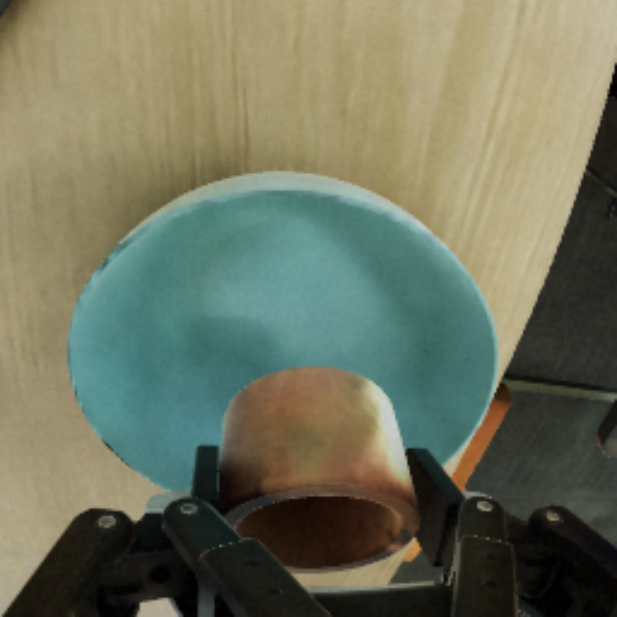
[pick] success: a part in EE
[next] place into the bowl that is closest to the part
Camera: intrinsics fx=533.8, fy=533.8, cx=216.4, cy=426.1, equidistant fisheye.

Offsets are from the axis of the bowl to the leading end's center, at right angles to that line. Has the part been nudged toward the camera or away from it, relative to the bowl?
Toward it

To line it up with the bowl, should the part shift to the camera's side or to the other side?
the other side

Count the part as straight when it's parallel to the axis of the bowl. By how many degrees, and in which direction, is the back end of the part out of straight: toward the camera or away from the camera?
5.8°, away from the camera
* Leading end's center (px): x=308, y=420
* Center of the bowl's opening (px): x=283, y=398
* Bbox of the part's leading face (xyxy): [224, 362, 391, 466]
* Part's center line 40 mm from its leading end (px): x=314, y=525
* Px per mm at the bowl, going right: 2.6
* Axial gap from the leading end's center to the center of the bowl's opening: 22 mm
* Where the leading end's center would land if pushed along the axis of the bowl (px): x=306, y=377
